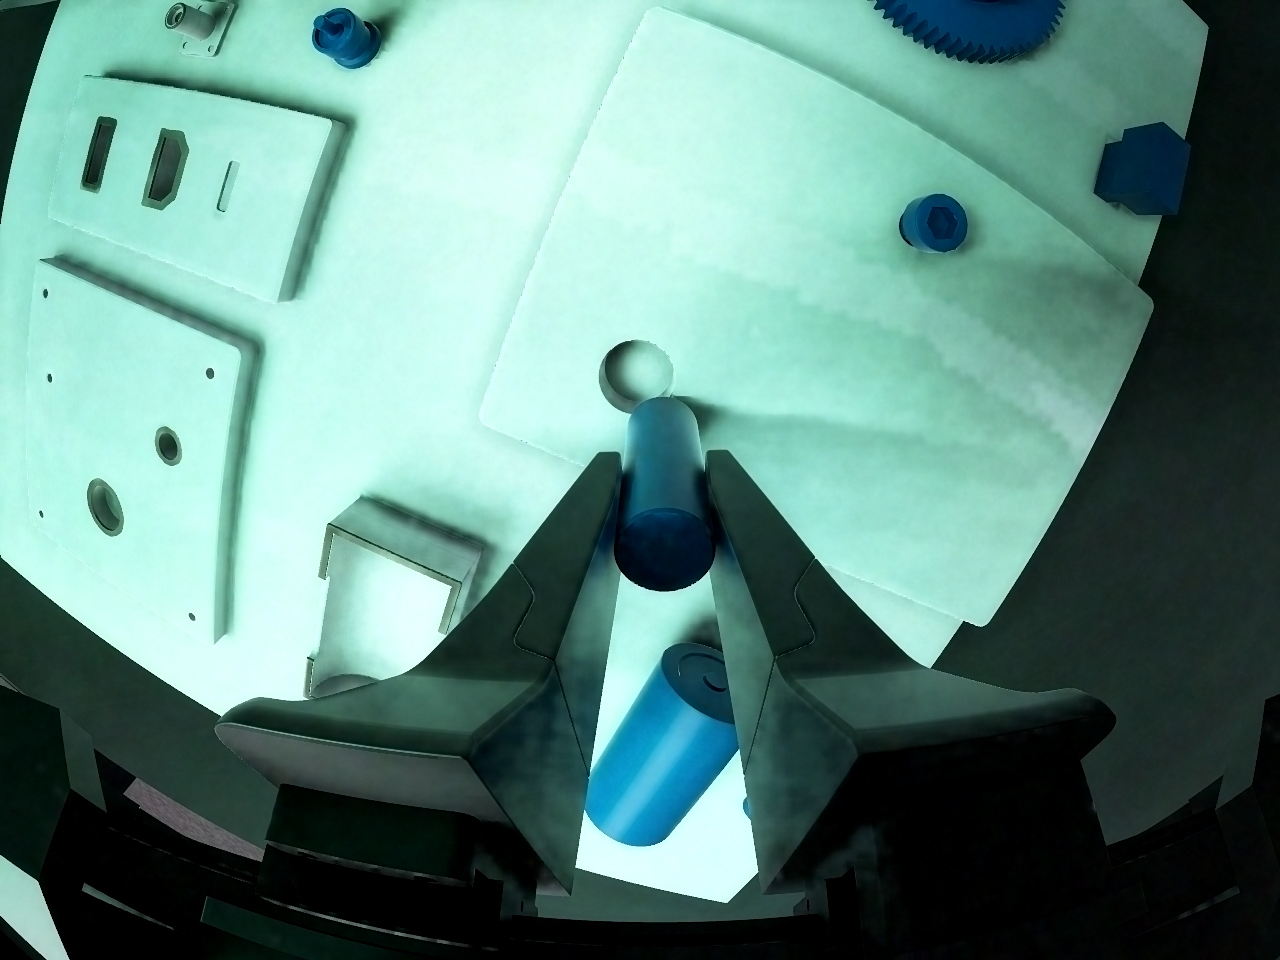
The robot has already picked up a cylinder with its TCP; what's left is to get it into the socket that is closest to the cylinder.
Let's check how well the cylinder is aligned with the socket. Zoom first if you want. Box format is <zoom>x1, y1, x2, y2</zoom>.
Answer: <zoom>500, 230, 850, 580</zoom>
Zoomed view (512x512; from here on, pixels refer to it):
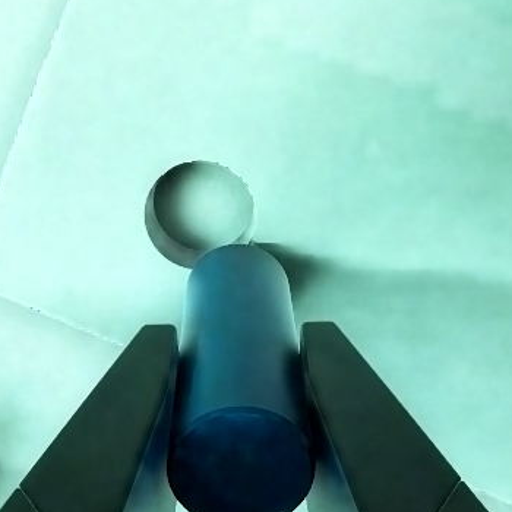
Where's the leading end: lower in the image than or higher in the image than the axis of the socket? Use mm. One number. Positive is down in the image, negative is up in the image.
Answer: +11.4
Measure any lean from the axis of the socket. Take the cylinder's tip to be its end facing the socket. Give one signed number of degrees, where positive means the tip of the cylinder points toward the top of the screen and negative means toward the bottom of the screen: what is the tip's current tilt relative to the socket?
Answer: 8
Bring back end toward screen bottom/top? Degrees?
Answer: Toward screen top, 8°
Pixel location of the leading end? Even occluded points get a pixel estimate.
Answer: (237, 290)
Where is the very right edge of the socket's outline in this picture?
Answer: (255, 216)
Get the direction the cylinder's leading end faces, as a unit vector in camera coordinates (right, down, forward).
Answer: [0.03, -0.46, 0.89]
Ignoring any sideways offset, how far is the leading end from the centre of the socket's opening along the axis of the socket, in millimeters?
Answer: Can't tell exactly when looking along the axis: probably 0 to 5 mm. A side view would help.
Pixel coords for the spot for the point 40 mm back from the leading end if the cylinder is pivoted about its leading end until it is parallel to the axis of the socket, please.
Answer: (236, 382)
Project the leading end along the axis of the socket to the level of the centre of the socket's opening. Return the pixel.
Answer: (237, 288)
